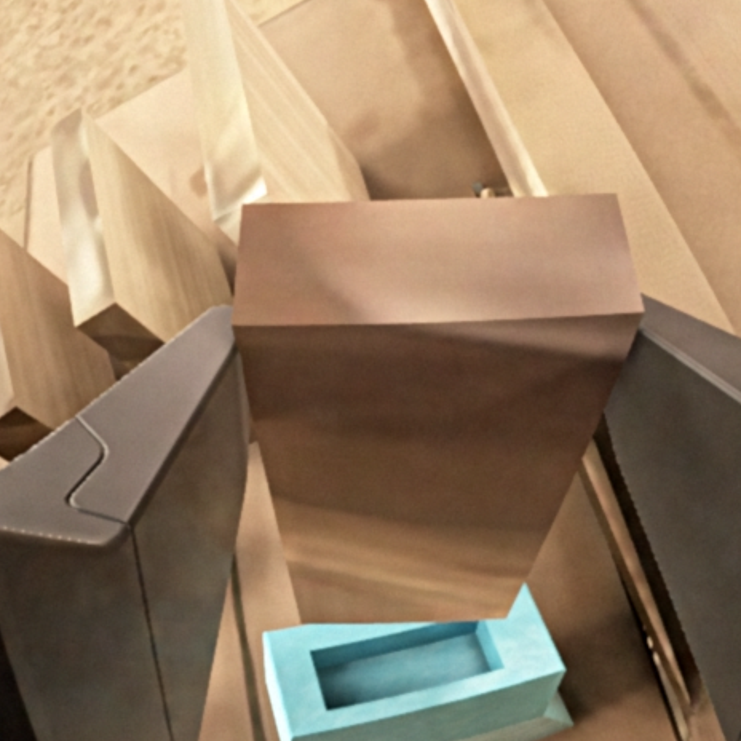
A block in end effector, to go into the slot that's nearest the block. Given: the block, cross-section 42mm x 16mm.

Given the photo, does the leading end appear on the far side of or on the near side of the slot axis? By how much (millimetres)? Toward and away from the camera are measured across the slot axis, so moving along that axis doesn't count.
0.3 mm to the far side
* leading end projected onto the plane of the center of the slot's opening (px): (392, 658)

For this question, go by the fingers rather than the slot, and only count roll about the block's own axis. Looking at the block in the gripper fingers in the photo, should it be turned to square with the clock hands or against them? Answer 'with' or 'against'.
against

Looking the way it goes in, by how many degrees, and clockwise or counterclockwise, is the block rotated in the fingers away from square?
It's rotated 2° clockwise away from square.
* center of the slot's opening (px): (407, 661)

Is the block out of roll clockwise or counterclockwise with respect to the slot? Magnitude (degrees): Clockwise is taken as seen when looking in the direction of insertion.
15° clockwise

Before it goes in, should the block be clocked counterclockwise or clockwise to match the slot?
counterclockwise
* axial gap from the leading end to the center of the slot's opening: 33.3 mm

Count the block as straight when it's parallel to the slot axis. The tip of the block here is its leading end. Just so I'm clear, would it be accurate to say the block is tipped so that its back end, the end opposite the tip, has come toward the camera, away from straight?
Yes

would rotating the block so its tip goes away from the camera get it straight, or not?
no
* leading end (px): (403, 587)
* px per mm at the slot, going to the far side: 3.6
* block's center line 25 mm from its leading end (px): (407, 550)
